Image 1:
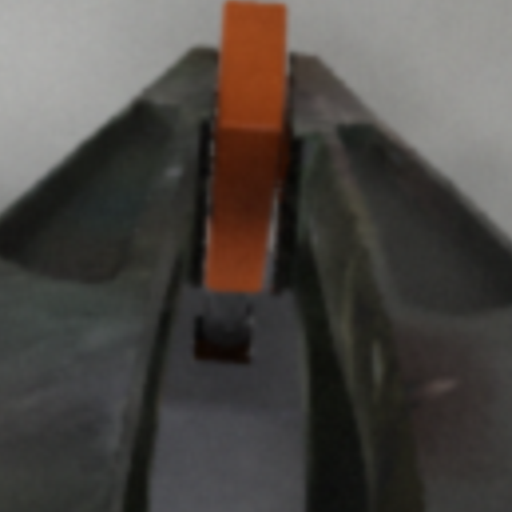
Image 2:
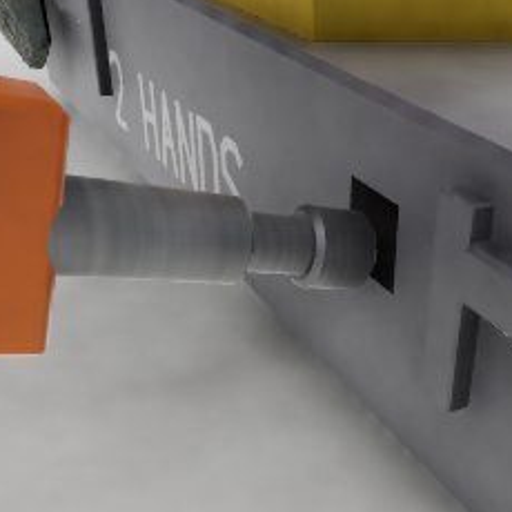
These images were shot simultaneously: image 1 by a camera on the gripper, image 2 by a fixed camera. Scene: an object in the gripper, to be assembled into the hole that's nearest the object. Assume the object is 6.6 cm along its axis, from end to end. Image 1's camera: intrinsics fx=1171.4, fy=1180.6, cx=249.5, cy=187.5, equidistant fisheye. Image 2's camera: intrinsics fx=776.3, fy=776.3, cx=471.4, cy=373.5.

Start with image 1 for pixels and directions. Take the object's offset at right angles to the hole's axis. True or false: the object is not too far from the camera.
False
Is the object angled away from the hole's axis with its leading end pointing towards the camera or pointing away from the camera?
Away
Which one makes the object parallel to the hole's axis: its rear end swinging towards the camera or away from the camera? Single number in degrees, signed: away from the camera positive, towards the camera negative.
14
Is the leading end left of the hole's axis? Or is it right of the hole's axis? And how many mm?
0 mm
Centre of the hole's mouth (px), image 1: (223, 340)
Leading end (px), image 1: (226, 326)
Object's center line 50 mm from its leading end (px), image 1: (245, 141)
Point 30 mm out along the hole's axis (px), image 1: (238, 202)
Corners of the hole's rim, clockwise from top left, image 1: (196, 316), (253, 320), (251, 364), (192, 359)
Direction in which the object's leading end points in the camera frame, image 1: [-0.06, 0.56, 0.82]
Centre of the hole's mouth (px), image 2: (372, 234)
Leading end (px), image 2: (357, 250)
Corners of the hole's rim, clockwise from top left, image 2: (351, 174), (399, 205), (394, 295), (349, 259)
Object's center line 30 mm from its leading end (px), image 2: (27, 222)
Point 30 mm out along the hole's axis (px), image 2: (48, 287)
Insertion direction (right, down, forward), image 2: [0.81, -0.24, 0.54]
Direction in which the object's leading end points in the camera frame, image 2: [0.75, -0.03, 0.66]
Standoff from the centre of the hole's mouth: 1 mm
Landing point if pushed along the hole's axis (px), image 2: (369, 248)
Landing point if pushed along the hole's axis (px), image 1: (226, 332)
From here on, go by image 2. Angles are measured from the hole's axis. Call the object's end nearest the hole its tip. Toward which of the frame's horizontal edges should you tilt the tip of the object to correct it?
Toward the top edge
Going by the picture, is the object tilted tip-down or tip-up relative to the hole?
tip-down
